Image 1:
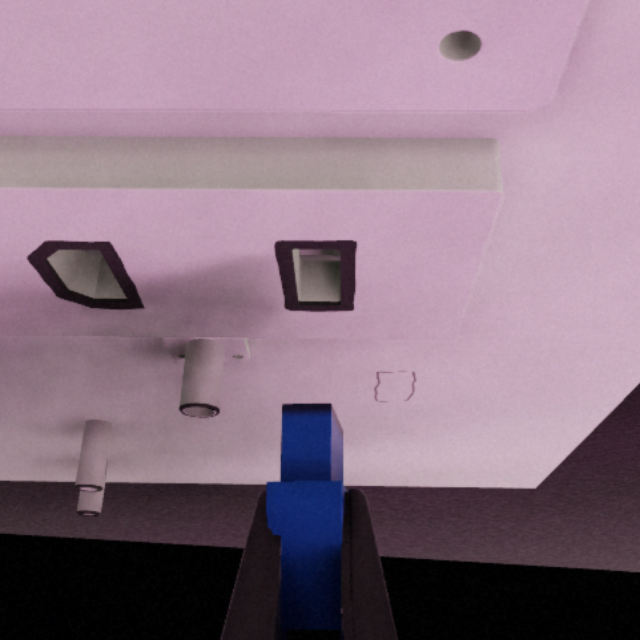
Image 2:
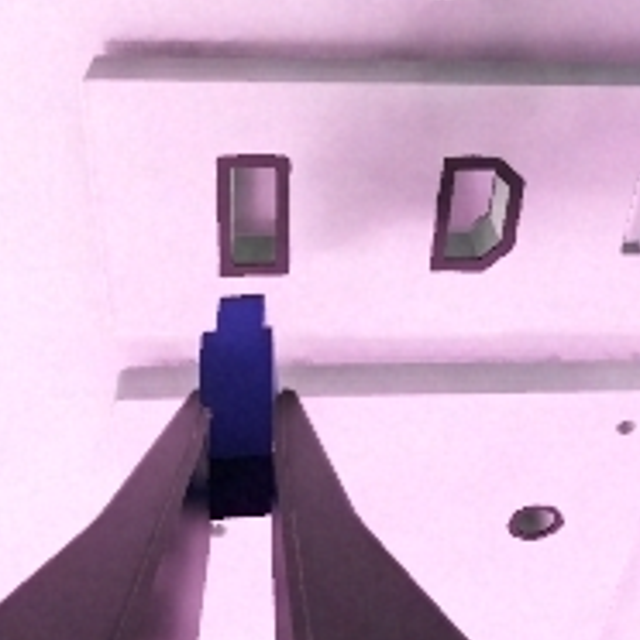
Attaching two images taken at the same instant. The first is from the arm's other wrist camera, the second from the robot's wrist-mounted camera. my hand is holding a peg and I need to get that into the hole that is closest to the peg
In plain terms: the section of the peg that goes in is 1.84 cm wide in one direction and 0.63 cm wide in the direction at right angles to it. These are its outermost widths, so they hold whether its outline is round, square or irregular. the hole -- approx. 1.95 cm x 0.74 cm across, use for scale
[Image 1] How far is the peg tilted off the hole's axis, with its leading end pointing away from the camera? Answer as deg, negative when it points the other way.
-5
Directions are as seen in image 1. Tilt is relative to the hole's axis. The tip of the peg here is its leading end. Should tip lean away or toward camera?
away
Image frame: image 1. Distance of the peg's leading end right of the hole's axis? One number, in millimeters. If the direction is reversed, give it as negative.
0.2
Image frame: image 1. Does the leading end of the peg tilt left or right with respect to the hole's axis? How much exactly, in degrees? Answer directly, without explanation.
Left, 1°
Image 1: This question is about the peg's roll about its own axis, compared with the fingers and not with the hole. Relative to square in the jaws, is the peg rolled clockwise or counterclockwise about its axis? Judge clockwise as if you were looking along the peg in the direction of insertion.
Counterclockwise
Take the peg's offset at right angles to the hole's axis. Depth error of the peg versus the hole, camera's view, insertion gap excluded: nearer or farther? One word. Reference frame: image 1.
nearer
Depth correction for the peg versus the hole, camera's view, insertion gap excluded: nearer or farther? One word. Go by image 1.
farther
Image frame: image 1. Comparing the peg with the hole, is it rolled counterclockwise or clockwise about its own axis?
Counterclockwise
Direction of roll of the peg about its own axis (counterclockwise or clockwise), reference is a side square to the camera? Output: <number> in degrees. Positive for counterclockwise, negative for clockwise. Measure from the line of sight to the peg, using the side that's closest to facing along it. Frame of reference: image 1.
7
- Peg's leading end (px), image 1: (315, 418)
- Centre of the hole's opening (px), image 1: (317, 279)
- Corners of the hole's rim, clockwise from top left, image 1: (290, 248), (340, 249), (341, 305), (297, 305)
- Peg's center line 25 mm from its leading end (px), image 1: (312, 613)
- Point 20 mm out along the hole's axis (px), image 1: (314, 399)
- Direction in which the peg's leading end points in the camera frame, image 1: [0.01, -0.93, 0.36]
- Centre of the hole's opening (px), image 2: (253, 218)
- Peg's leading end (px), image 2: (247, 348)
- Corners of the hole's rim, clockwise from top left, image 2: (229, 166), (276, 167), (276, 265), (232, 265)
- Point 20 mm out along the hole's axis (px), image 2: (251, 295)
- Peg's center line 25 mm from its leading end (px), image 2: (240, 477)
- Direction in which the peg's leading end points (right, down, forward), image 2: [-0.06, -0.45, 0.89]
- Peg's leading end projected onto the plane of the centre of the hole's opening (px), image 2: (251, 247)
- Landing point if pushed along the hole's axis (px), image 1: (319, 261)
